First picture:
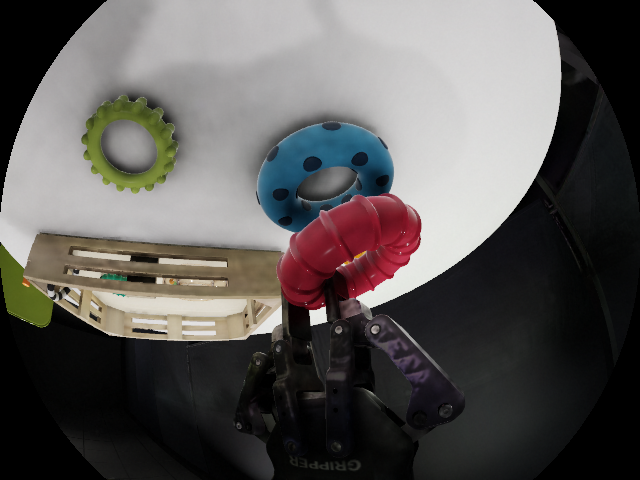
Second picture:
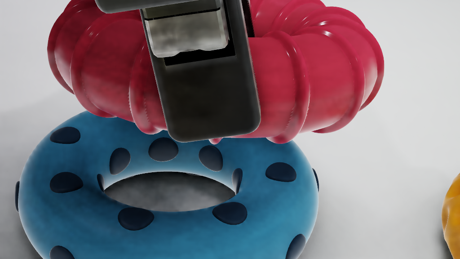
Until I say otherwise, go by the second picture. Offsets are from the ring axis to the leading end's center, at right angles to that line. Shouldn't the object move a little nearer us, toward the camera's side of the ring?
No

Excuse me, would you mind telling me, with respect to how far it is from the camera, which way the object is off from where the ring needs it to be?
Too near the camera

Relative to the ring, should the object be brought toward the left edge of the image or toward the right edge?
It should be brought toward the left edge.

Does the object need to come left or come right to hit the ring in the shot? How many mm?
Left, 12.5 mm

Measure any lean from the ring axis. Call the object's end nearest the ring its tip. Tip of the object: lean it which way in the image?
Right

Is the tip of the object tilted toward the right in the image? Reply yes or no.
no

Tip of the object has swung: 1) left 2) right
1

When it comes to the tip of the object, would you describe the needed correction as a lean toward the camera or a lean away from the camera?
Away

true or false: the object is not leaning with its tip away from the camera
true

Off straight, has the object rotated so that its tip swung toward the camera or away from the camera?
Toward the camera
